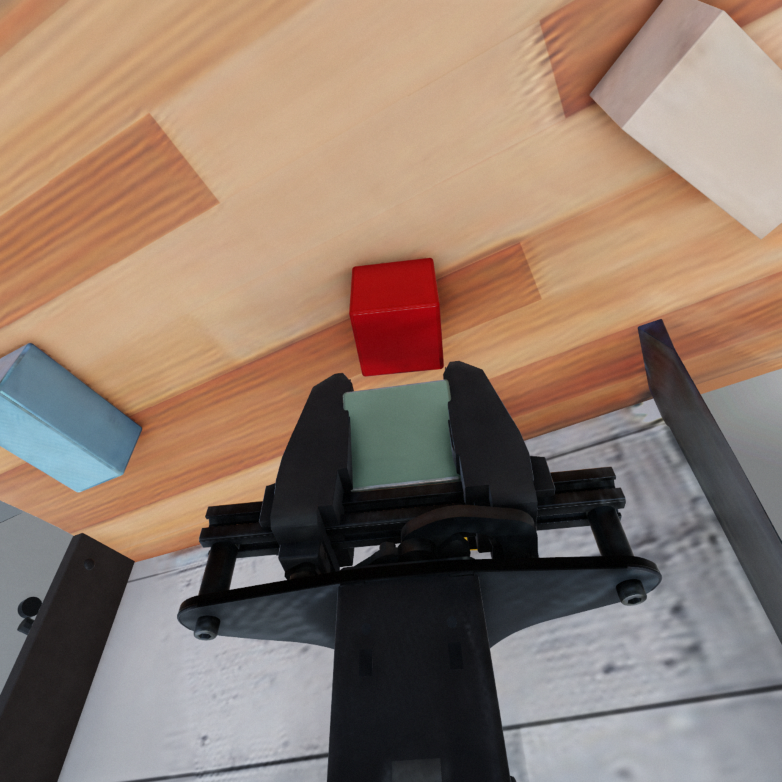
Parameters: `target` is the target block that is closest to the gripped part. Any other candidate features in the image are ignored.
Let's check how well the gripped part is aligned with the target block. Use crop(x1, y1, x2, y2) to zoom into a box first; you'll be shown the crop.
crop(220, 240, 550, 570)
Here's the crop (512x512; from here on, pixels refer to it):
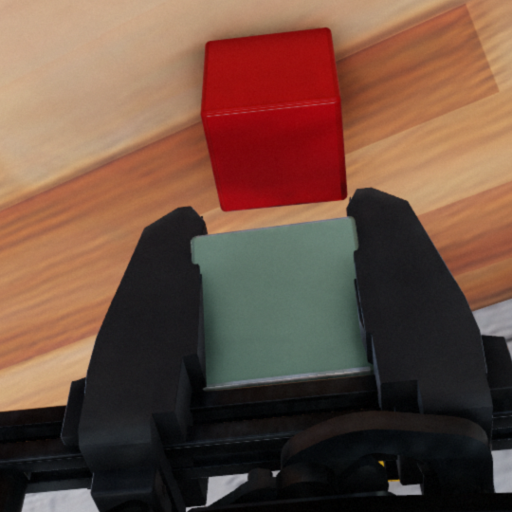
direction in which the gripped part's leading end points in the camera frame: [-0.07, -0.88, 0.47]
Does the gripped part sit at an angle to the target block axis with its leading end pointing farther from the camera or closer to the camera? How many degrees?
closer, 18°
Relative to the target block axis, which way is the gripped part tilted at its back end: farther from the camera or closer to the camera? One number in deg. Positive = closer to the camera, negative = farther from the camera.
-18
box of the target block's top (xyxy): [198, 98, 348, 215]
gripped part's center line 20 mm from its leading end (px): [290, 359]
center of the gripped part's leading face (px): [281, 260]
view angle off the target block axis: 39°
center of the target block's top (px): [277, 160]
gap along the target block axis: 33 mm
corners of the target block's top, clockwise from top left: [198, 114], [341, 98], [348, 202], [221, 215]
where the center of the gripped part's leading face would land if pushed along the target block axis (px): [276, 153]
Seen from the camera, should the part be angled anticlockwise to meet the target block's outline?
No
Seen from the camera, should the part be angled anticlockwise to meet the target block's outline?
No
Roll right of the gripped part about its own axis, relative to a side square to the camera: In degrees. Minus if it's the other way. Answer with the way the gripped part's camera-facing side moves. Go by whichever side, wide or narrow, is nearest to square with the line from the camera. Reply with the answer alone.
-4
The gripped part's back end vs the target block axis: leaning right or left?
right
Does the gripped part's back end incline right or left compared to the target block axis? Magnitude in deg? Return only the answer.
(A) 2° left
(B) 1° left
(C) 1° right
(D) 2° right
D
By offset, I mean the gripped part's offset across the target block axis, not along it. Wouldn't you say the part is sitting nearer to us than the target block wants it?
Yes
